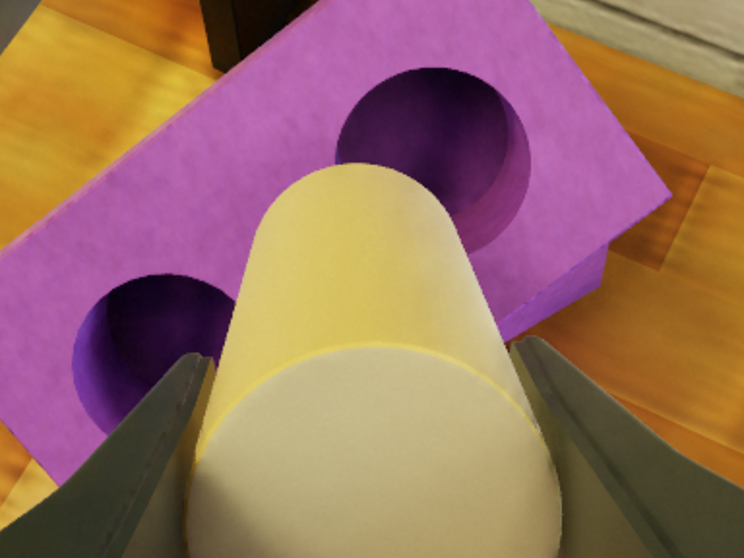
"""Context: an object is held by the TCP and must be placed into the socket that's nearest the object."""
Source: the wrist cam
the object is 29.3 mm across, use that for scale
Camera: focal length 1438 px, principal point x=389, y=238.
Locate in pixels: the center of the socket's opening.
x=432, y=165
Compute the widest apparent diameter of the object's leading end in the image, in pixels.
212 px
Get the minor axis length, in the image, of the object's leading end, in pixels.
206 px
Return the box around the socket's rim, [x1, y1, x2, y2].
[335, 67, 530, 261]
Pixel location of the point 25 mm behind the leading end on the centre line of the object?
x=359, y=312
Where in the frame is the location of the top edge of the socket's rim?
x=433, y=67
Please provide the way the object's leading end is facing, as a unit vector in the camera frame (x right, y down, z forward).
[-0.04, -0.20, 0.98]
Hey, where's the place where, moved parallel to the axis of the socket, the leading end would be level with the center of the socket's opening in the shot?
x=356, y=231
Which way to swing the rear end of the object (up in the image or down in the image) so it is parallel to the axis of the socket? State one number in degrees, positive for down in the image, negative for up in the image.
0
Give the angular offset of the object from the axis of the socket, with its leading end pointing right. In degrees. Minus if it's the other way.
-1
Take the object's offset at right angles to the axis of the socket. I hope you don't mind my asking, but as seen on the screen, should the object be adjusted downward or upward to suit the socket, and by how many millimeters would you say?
Upward, 10.2 mm
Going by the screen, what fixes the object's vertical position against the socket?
Bring it higher
